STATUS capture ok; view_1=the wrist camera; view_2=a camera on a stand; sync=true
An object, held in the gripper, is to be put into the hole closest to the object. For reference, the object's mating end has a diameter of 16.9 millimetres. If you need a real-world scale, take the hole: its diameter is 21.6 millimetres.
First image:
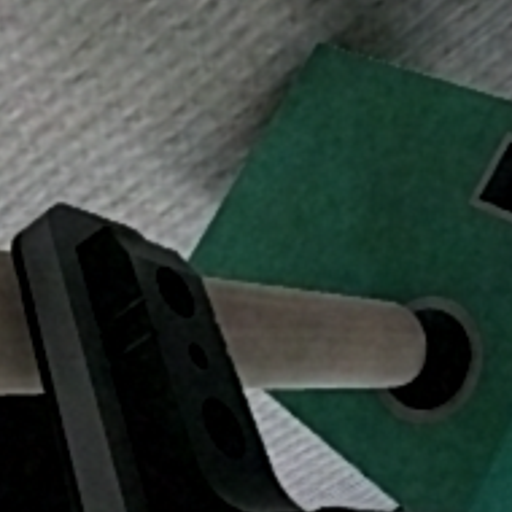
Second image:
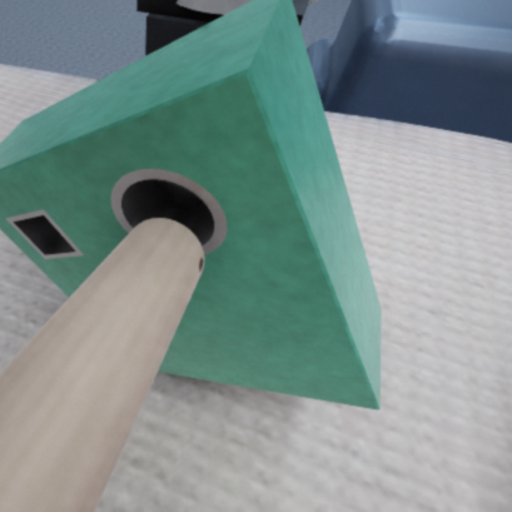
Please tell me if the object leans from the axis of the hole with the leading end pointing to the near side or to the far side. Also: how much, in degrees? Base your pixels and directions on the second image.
22° to the far side
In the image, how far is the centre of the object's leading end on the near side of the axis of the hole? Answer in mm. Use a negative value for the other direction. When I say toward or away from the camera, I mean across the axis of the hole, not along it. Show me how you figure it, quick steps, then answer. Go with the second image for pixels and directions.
The second image: leading end at (166, 251), hole at (165, 217)
The first image: leading end at (391, 343), hole at (424, 357)
Let g be the gap along the axis, d the offset away from the second image's camera, and s the offset to the right in the second image
s ≈ 3.2 mm
In the second image it looks 6.4 mm out along the axis: 0.77 g + 0.64 d - 0.02 s = 6.4
In the first image it looks 1.4 mm across the axis (down is positive): -0.7 d + 0.71 s = 1.4
Solving: g = 7.4 mm, d = 1.2 mm
Answer: -1.2
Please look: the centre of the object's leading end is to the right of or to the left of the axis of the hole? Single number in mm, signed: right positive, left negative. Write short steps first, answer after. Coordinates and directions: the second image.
Leading end at (166, 251), hole at (165, 217)
Gap along the axis ≈ 7.3 mm
Pushed straight in, it lands at (177, 226)
Its miss has a component of 14.4 px right
Scale that way ≈ 4.5 px/mm
Offset = 14.4 / 4.5 = 3.2 mm
Answer: 3.2
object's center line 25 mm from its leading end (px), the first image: (340, 340)
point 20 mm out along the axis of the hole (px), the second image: (131, 289)
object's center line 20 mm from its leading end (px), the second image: (131, 304)
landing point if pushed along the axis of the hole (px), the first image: (411, 356)
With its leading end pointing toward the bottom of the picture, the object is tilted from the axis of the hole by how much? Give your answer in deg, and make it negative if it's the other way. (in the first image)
-11
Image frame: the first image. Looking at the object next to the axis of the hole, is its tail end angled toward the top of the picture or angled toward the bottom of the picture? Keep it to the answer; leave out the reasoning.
down
